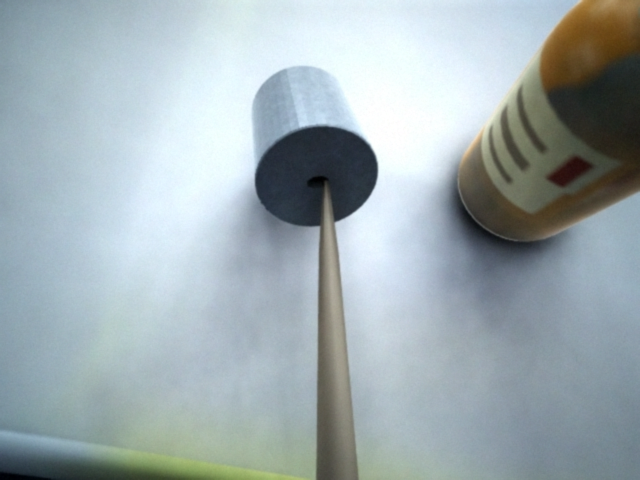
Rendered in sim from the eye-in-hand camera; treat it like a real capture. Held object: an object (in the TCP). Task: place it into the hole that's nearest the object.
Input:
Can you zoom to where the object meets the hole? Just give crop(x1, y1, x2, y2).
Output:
crop(280, 140, 380, 240)
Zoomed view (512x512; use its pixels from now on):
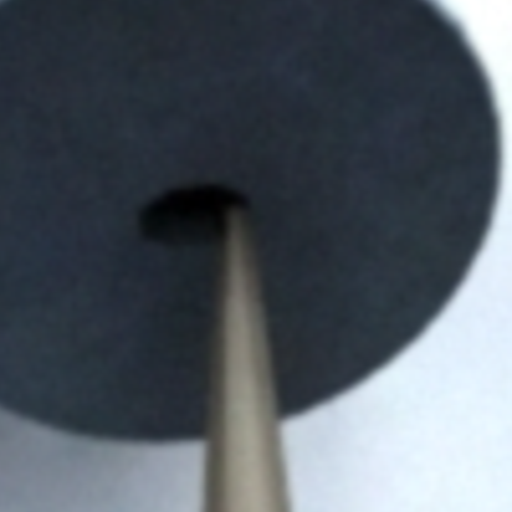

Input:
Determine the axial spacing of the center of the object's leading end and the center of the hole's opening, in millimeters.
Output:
2.1

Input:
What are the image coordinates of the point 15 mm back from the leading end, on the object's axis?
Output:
(241, 359)

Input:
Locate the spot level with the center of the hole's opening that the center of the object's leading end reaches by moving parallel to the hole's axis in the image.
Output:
(230, 204)

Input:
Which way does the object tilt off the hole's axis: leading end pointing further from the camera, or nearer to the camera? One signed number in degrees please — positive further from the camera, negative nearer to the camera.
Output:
+5

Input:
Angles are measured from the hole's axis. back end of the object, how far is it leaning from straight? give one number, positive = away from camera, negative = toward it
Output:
-5°

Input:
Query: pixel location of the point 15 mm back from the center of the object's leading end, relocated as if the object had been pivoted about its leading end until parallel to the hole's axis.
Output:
(275, 367)

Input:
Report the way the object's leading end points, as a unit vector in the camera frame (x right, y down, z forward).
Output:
[-0.01, -0.68, 0.73]

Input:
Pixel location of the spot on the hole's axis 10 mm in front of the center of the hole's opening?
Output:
(217, 309)

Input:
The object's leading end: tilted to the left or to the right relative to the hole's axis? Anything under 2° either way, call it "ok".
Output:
Right

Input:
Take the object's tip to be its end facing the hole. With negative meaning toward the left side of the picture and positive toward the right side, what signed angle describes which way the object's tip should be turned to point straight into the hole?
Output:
-7°
